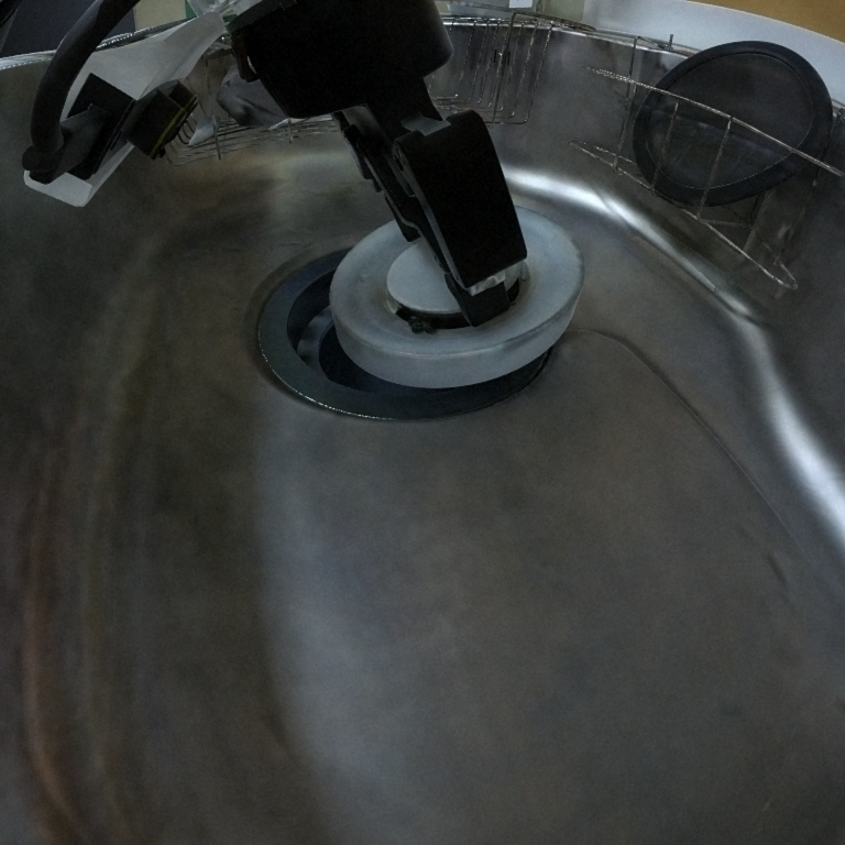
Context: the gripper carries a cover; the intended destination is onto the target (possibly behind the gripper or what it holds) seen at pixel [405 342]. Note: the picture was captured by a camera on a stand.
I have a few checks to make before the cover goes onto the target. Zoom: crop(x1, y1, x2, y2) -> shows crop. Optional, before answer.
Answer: crop(130, 110, 610, 590)
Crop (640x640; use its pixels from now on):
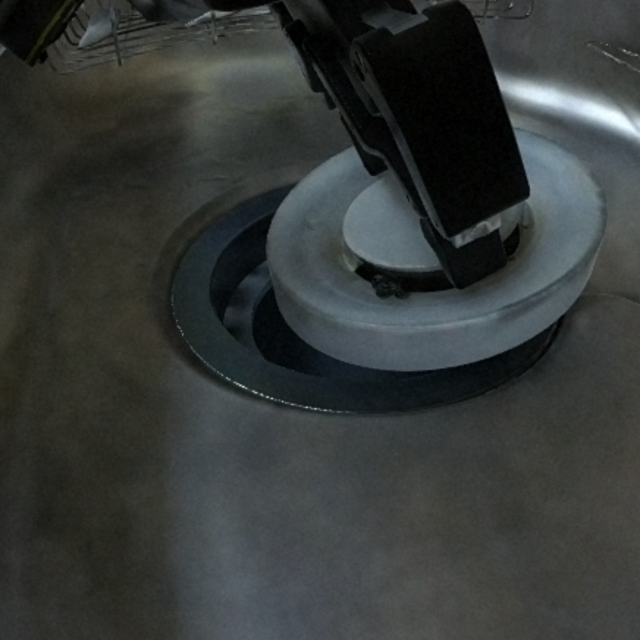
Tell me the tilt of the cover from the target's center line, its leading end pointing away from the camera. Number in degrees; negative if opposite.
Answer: 6.8
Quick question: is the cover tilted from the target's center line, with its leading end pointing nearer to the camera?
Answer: No
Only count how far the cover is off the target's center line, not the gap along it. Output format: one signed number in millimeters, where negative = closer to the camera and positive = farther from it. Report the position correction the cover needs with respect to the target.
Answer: 10.8
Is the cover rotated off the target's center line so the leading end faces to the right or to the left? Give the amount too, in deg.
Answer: Right, 14.0°
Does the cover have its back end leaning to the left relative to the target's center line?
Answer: Yes
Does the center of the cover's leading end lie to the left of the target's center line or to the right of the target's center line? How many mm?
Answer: Right, 27.0 mm
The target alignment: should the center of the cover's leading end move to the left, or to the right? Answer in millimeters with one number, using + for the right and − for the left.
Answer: -27.0
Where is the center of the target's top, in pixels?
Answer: x=368, y=310
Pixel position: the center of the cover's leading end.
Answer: x=430, y=239
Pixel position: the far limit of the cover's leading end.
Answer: x=425, y=155
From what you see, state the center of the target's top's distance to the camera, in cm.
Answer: 29.3 cm
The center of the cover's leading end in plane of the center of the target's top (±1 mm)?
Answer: No
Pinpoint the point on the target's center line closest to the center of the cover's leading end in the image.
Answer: x=369, y=223
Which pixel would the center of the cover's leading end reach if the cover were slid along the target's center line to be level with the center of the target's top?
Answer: x=421, y=327
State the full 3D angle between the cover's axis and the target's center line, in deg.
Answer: 15.6°
